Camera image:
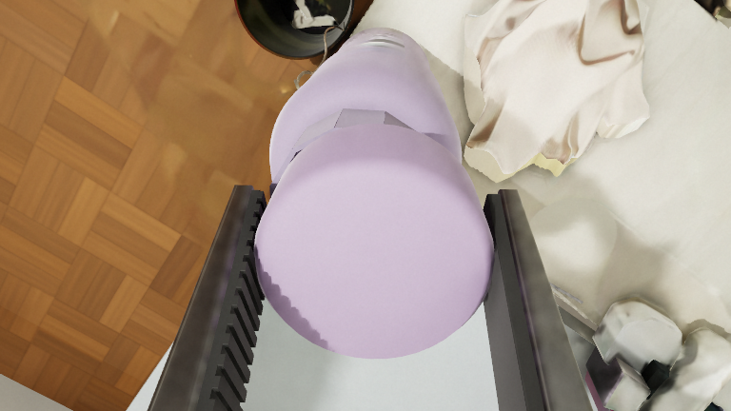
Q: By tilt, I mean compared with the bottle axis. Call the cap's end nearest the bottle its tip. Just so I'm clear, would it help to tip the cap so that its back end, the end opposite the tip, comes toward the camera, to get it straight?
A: Yes
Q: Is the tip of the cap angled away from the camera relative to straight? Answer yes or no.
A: no
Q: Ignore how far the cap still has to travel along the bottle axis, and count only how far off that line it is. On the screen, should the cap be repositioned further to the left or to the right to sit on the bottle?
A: It should be repositioned further to the left.
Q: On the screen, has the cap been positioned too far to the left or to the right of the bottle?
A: It has been positioned too far to the right.
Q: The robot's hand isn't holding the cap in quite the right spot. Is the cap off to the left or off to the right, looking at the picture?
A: It's off to the right.
